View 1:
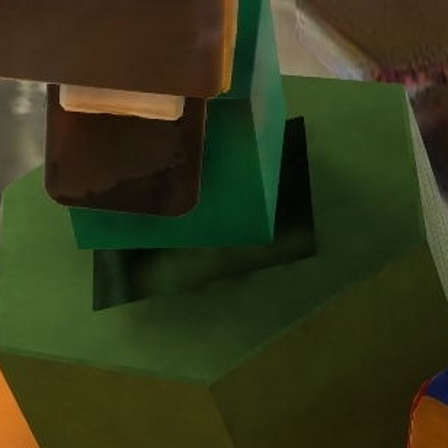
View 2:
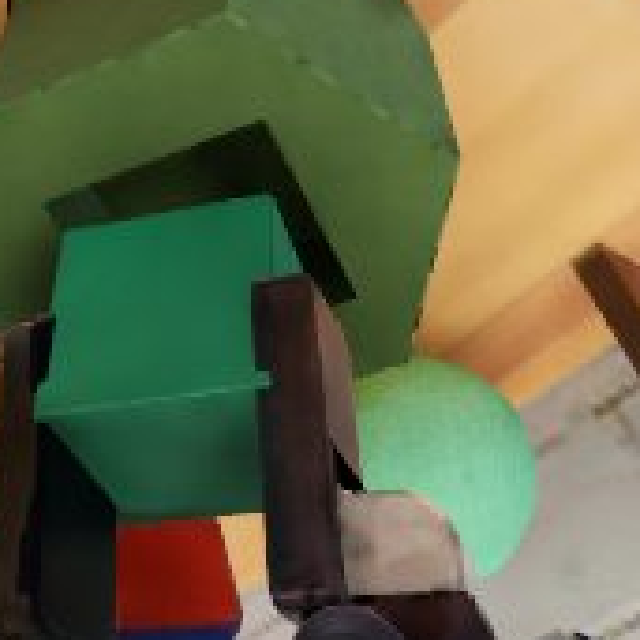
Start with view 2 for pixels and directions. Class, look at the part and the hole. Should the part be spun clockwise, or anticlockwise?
anticlockwise

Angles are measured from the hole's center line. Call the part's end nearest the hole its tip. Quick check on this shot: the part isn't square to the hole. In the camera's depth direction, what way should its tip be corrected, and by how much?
Away from the camera, 11°

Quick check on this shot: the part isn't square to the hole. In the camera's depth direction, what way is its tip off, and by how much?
Toward the camera, 11°
